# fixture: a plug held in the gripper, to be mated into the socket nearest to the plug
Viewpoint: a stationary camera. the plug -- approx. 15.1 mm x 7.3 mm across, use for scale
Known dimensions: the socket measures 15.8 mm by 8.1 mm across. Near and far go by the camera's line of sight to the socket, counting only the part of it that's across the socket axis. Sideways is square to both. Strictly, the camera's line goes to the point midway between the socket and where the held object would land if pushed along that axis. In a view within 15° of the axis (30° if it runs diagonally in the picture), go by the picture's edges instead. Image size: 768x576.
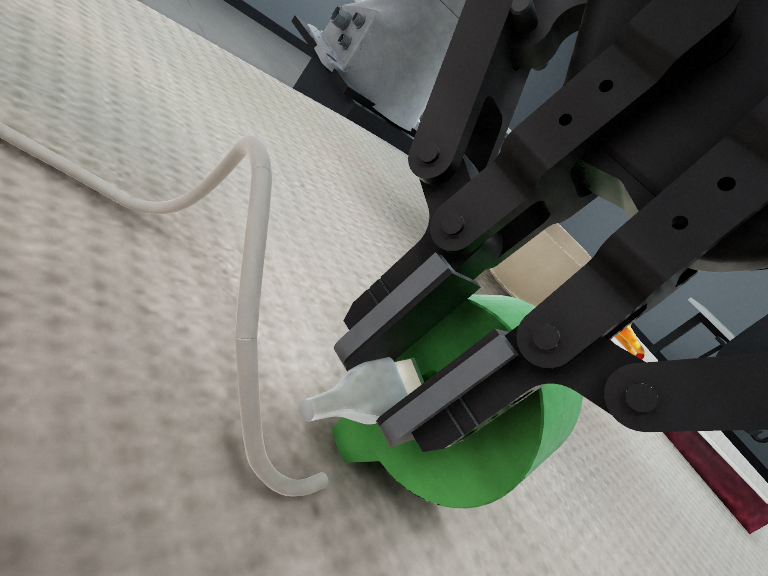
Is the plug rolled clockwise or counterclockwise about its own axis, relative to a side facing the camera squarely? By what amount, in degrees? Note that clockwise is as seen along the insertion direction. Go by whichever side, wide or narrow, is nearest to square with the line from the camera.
Counterclockwise, 8 degrees
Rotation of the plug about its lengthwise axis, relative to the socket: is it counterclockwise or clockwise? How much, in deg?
Clockwise, 1 degree
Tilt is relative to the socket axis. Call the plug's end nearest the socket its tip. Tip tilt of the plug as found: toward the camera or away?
As found, the tip is tilted 2° toward the camera.
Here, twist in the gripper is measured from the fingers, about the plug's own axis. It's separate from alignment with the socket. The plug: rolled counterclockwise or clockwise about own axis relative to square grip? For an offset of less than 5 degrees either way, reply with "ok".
Clockwise
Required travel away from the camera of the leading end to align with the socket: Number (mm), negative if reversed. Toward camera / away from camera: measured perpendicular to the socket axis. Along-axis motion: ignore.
-2.5
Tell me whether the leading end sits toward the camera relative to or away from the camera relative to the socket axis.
Away
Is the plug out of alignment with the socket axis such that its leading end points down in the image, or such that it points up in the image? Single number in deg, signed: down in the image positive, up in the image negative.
-1
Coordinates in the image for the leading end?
x=418, y=378
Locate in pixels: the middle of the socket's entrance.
x=436, y=398
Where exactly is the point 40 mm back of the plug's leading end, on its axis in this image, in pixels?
x=319, y=406
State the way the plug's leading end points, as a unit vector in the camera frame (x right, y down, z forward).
[0.60, 0.00, 0.80]
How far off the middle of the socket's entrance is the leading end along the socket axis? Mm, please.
2.1 mm
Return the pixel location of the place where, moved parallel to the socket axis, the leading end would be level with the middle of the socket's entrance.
x=422, y=377
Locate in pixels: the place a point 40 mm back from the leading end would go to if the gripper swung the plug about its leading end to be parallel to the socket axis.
x=322, y=403
